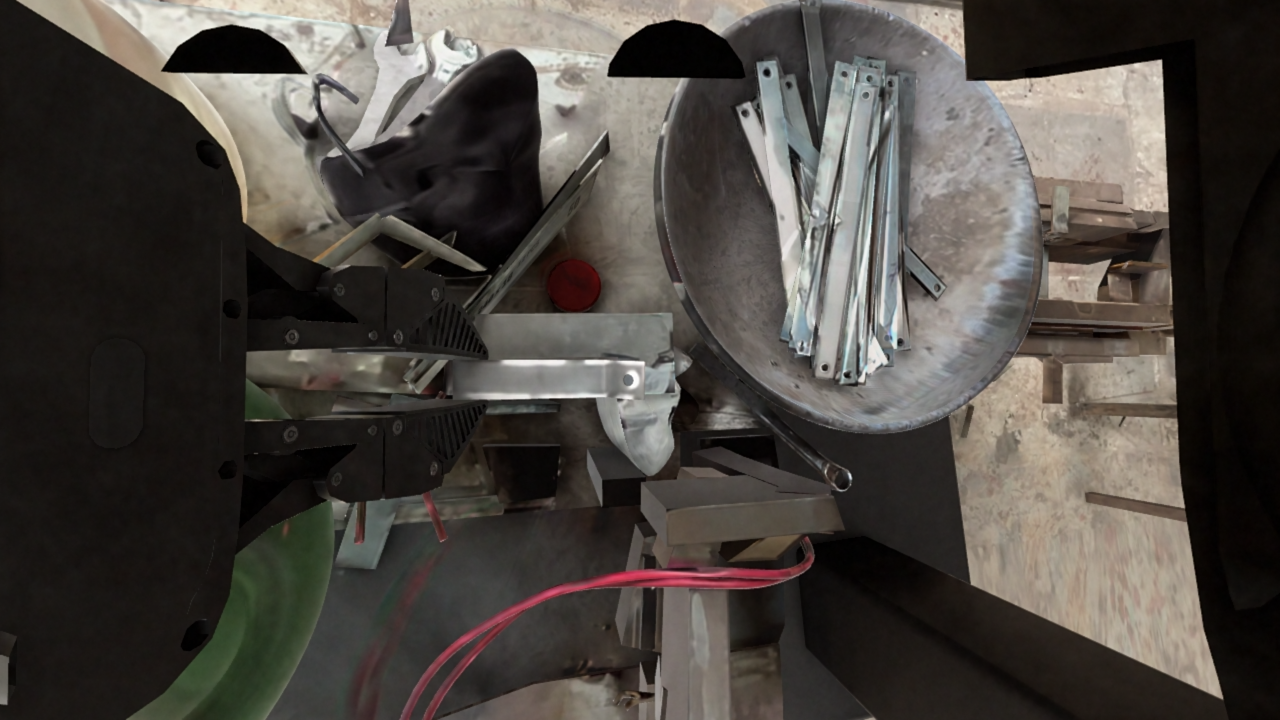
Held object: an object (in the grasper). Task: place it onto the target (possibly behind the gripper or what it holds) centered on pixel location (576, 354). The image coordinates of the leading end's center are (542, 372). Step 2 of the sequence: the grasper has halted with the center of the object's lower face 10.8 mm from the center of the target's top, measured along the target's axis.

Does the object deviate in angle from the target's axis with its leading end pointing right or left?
Left
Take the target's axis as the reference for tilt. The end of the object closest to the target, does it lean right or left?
It leans left.
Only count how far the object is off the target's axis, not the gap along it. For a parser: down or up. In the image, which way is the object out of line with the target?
down
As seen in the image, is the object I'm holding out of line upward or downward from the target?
downward
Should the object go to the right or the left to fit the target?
It should go to the right.
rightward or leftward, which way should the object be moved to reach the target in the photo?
rightward
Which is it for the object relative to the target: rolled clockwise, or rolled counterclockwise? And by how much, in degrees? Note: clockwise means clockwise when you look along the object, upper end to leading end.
1° clockwise
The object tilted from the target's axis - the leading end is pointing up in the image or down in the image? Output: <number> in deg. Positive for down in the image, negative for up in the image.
-7
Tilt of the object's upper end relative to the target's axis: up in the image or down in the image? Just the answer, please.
Down
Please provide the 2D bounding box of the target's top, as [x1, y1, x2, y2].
[470, 312, 676, 402]
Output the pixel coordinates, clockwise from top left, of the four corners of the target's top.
(470, 313), (672, 312), (676, 393), (471, 402)
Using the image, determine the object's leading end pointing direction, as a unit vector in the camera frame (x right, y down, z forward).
[-0.35, -0.04, 0.94]
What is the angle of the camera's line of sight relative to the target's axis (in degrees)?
6
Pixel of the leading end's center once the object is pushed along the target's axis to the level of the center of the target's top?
(543, 373)
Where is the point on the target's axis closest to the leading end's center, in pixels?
(577, 353)
